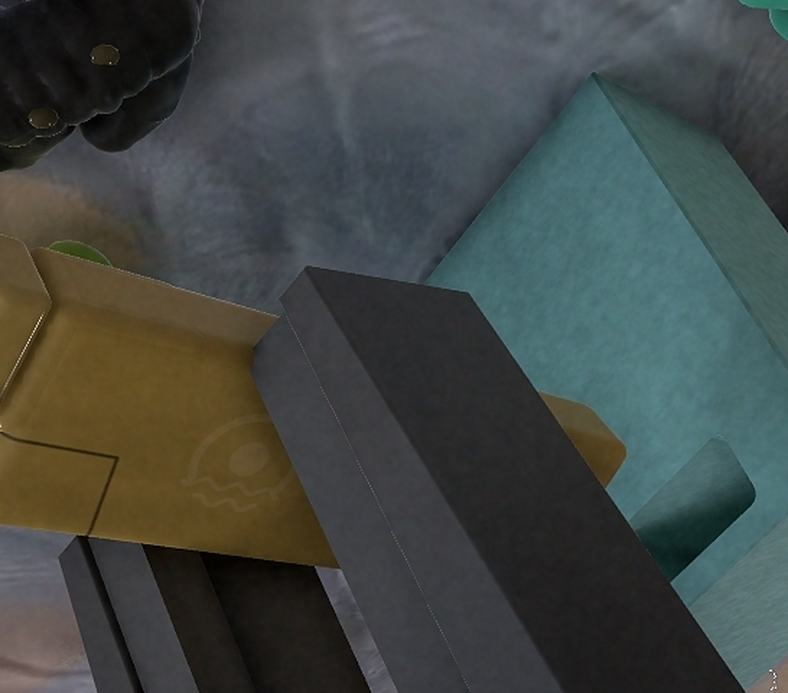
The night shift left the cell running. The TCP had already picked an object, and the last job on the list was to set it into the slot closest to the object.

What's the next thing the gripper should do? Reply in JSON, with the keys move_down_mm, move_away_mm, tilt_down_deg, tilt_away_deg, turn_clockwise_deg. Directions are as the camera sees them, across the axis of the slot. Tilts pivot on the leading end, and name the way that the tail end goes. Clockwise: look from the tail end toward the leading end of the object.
{"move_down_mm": -0.4, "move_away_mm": 0.2, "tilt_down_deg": 1, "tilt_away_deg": 2, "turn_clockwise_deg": 13}

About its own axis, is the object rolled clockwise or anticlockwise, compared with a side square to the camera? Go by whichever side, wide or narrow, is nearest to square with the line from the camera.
clockwise

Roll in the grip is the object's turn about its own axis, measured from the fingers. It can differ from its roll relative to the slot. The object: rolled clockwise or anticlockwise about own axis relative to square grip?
anticlockwise

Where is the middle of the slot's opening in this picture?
[680, 520]

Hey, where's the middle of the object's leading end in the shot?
[563, 500]

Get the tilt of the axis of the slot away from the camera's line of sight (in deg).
41°

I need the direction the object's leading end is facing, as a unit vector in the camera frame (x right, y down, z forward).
[0.69, 0.22, 0.69]

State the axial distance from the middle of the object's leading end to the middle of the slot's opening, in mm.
23 mm

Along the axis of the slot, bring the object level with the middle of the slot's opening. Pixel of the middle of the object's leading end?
[681, 523]

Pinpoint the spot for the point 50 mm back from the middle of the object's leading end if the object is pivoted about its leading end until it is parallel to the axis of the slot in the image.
[218, 435]
